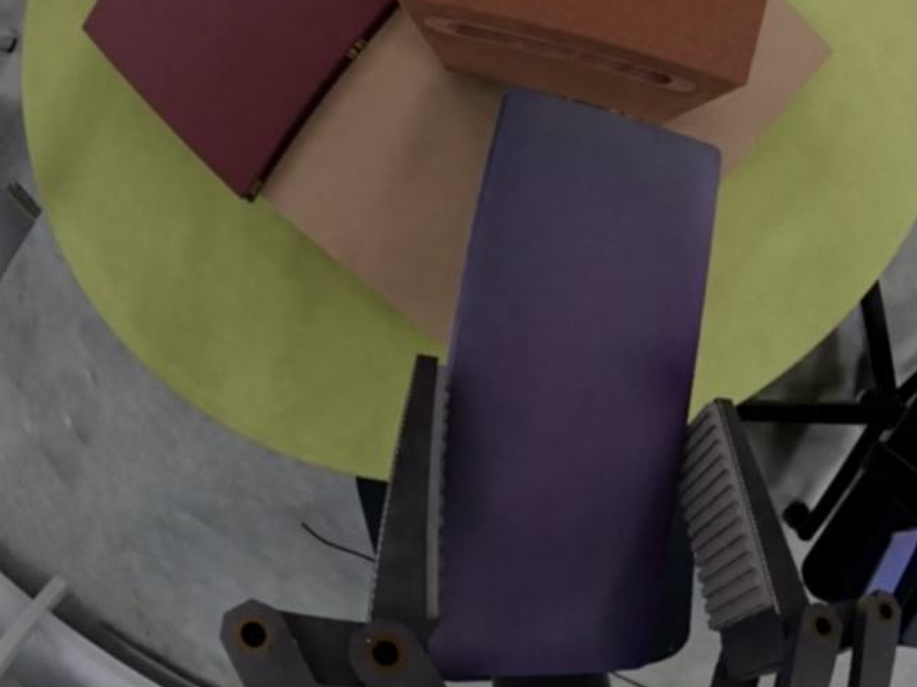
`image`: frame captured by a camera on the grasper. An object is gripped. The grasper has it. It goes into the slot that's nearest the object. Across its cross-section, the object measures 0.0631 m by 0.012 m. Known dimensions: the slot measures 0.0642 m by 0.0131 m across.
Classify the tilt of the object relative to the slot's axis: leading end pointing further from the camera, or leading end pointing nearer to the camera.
Further
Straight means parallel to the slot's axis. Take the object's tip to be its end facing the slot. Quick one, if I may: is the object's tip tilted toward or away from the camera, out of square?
Away
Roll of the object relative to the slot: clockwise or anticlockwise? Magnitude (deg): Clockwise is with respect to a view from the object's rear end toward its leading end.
9° clockwise
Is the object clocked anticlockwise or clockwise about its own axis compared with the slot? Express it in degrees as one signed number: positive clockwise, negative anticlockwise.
+9
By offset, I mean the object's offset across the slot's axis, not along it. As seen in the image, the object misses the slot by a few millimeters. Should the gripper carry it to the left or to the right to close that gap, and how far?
To the left, 19.9 mm
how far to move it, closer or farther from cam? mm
farther, 3.1 mm
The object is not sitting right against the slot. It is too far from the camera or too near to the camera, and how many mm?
Too near to the camera, by 3.1 mm.
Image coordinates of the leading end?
x=617, y=117
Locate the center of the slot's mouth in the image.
x=560, y=51
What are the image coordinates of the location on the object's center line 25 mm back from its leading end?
x=602, y=204
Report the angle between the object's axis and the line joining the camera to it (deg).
64
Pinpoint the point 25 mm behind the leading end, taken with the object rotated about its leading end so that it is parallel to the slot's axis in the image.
x=594, y=206
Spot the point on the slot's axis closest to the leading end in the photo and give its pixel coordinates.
x=546, y=102
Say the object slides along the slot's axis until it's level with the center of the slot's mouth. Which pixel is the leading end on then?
x=631, y=66
